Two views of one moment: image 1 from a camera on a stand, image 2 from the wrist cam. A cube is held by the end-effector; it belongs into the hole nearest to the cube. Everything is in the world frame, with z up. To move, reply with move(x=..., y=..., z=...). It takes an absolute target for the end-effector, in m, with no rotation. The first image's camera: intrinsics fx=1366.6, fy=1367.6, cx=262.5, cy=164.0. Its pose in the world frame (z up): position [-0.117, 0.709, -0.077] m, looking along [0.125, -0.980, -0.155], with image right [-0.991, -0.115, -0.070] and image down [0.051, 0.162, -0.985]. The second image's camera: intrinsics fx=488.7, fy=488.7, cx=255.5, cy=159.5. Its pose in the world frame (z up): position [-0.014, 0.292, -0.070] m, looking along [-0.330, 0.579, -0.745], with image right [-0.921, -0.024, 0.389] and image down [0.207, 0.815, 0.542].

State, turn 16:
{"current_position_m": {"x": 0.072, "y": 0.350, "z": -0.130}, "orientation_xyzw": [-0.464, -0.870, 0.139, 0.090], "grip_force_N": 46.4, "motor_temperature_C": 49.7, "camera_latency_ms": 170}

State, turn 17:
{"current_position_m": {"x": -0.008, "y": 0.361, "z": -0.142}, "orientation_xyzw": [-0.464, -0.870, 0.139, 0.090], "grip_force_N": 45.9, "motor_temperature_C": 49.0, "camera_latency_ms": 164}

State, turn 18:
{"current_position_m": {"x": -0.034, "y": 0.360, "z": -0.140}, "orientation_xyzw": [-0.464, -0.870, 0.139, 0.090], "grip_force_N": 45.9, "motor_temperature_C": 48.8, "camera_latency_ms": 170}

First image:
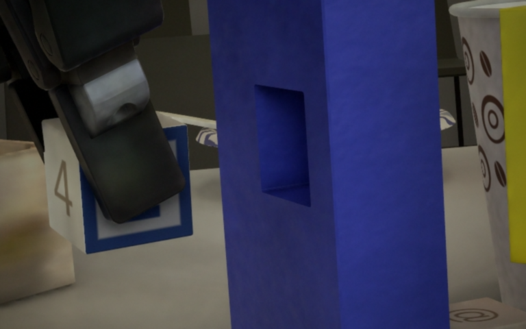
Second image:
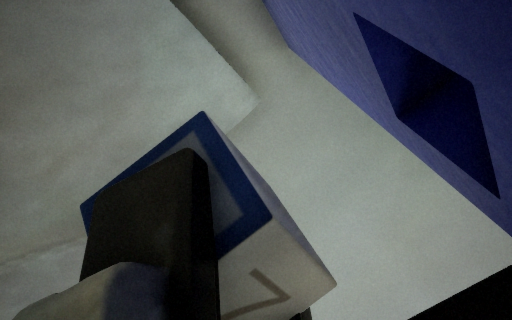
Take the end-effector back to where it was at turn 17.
move(x=-0.008, y=0.361, z=-0.142)
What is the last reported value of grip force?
45.9 N
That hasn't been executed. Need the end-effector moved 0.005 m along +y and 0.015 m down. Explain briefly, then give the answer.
Now at {"x": -0.034, "y": 0.360, "z": -0.140}
Move by {"x": 0.000, "y": 0.005, "z": -0.015}
x: -0.034 + 0.000 = -0.034
y: 0.360 + 0.005 = 0.365
z: -0.140 - 0.015 = -0.155
Final answer: move(x=-0.034, y=0.365, z=-0.155)
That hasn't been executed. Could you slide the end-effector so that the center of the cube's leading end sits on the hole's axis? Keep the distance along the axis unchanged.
move(x=-0.035, y=0.362, z=-0.137)
